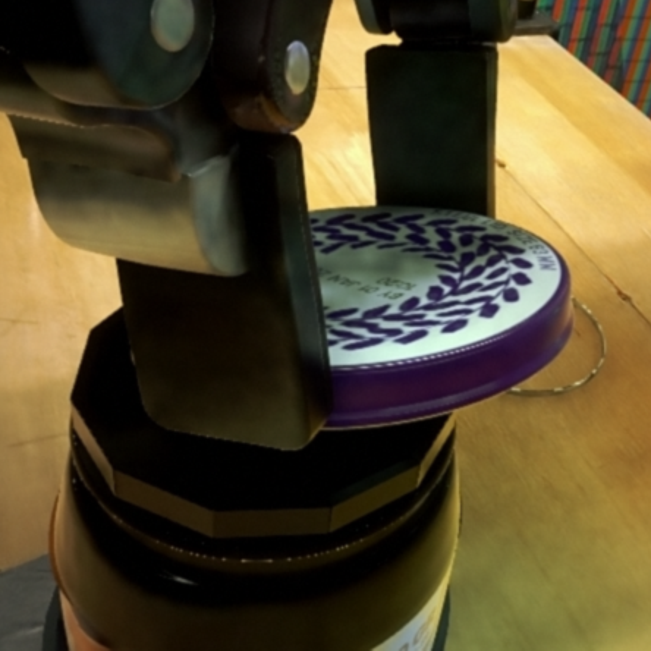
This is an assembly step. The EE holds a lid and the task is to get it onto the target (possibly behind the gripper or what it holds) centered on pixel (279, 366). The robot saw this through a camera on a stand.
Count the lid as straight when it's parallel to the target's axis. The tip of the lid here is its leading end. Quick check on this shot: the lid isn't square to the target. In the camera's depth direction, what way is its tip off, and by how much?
Toward the camera, 14.9°
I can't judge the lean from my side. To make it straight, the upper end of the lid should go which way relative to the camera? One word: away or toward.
toward
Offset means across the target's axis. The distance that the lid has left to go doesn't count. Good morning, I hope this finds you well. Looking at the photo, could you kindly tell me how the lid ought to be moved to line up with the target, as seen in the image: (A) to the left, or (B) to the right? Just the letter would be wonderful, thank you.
A
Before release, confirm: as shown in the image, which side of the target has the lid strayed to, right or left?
Right
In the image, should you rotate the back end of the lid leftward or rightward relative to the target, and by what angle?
Rightward, 9.5°
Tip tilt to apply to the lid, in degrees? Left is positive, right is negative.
+9.5°
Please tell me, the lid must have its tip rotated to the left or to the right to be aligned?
To the left.
